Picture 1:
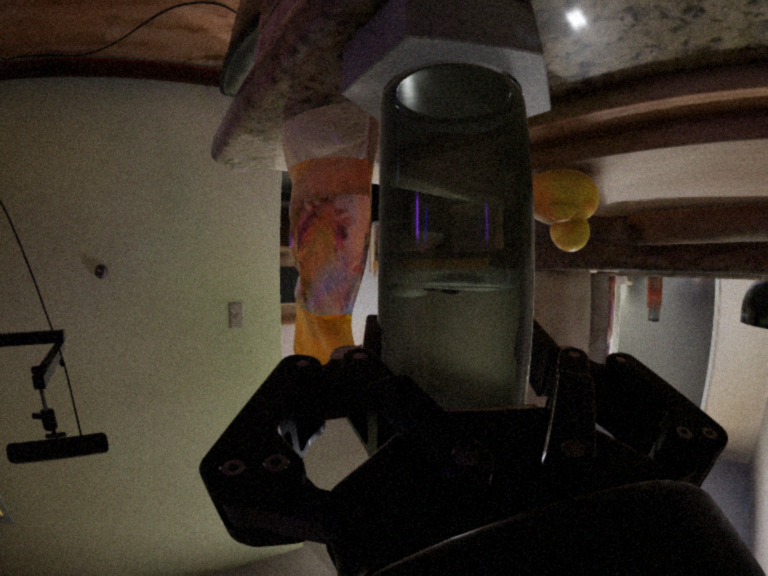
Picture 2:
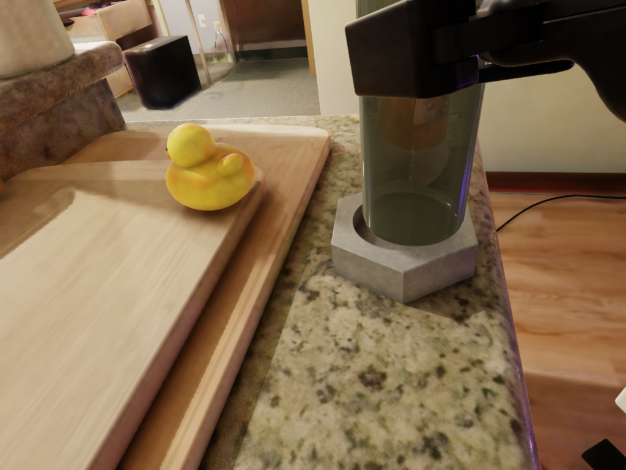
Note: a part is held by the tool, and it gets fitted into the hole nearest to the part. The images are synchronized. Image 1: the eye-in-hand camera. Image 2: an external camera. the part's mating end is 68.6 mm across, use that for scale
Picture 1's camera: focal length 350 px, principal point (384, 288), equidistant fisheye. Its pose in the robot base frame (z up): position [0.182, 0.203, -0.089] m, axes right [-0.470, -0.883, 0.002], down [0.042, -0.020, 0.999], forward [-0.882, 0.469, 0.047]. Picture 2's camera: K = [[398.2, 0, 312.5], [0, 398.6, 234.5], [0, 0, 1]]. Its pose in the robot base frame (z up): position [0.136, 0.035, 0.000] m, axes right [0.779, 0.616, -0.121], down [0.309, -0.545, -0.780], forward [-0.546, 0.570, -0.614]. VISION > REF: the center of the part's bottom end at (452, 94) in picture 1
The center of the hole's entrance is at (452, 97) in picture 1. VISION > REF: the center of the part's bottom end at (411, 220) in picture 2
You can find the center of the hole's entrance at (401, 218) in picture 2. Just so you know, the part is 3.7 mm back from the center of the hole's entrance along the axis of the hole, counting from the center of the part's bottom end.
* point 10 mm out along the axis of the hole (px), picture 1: (454, 114)
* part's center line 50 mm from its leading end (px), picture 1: (456, 192)
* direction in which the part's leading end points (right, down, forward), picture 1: [0.01, -1.00, -0.04]
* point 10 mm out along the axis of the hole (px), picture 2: (401, 207)
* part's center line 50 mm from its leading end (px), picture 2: (415, 156)
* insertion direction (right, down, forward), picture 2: [0.12, 0.78, 0.61]
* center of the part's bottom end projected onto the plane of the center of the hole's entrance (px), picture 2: (411, 224)
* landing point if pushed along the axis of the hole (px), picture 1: (451, 88)

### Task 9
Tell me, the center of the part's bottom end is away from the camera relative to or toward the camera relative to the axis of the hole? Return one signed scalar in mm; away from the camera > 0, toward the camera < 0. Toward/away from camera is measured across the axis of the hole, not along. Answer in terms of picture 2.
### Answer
-6.7

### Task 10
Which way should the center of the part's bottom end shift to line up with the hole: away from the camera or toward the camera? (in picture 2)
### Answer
away

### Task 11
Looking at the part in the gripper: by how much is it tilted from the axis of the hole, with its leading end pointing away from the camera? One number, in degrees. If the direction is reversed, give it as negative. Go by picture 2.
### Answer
0

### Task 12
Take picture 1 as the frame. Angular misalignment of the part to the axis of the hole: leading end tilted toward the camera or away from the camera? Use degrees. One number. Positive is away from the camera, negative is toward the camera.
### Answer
1

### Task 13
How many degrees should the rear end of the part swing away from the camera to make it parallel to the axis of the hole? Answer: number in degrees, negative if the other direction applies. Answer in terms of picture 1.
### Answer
1
